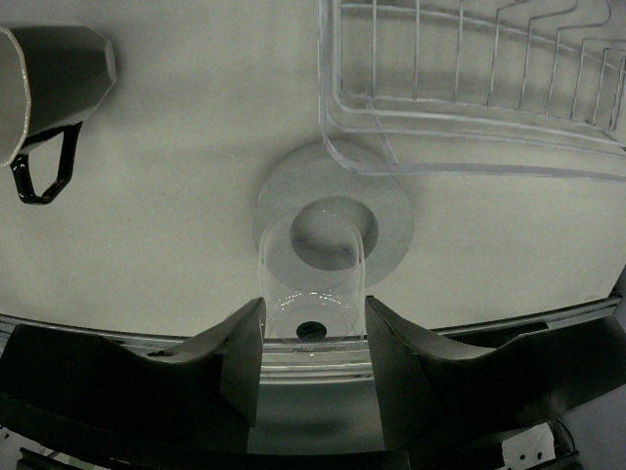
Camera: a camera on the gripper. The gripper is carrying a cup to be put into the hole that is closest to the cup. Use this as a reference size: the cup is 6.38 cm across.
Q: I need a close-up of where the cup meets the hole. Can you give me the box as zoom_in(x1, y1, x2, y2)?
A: zoom_in(190, 130, 480, 420)
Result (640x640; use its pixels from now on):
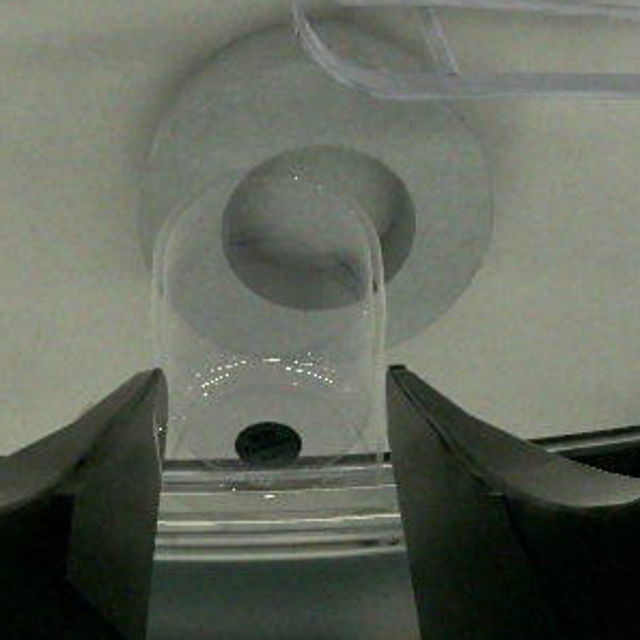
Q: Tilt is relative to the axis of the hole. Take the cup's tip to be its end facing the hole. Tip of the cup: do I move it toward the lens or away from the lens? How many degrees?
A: Toward the lens, 4°
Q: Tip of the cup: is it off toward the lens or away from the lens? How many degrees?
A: Away from the lens, 4°
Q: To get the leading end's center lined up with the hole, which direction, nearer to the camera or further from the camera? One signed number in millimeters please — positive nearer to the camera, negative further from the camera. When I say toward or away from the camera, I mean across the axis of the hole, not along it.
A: -13
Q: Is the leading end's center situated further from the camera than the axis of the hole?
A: No
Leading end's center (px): [267, 271]
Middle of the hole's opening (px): [319, 234]
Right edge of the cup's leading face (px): [381, 260]
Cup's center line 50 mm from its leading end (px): [269, 391]
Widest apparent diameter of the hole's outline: 196 px
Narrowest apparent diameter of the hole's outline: 164 px
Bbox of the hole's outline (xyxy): [220, 144, 415, 310]
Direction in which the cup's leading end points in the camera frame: [-0.01, -0.48, 0.88]
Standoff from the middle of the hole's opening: 36 mm
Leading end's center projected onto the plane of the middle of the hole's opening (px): [265, 205]
